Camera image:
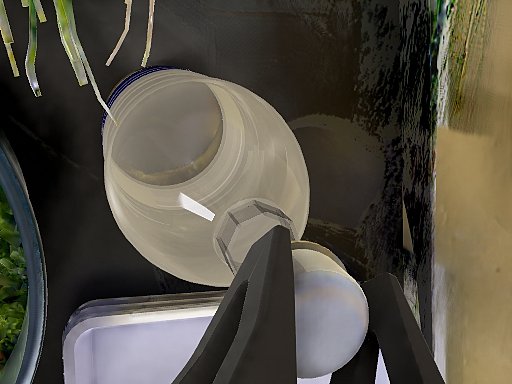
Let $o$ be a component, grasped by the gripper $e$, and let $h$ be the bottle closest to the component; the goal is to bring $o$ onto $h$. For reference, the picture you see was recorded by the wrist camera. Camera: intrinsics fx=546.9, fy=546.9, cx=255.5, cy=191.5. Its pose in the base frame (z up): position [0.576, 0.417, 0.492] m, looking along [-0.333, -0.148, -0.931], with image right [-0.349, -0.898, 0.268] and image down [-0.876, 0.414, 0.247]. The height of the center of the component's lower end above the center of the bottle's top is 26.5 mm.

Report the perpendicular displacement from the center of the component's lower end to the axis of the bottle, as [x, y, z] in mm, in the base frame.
[4.0, -0.9, 0.0]
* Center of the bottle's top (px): (264, 250)
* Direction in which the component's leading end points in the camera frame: [-0.22, -0.21, 0.95]
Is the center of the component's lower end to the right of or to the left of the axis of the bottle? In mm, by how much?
0.6 mm right
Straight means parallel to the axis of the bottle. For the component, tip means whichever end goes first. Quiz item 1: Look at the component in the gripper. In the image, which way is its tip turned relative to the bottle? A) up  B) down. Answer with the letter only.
B
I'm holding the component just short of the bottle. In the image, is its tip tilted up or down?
Down
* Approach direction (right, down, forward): [-0.27, -0.25, 0.93]
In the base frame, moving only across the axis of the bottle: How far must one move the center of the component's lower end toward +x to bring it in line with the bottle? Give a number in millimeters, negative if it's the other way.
4.0
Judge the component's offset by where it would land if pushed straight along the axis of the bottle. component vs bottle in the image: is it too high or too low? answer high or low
low
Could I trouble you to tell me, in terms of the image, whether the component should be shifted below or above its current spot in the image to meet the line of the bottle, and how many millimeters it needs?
Above, 4.1 mm
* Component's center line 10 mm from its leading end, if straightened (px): (306, 313)
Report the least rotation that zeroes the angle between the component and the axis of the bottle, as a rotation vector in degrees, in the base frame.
[1, -3, 0]
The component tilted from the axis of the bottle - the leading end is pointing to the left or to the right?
Right
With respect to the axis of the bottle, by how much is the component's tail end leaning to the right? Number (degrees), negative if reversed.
-3
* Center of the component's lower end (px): (293, 297)
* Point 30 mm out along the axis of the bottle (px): (296, 289)
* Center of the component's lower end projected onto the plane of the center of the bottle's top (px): (266, 262)
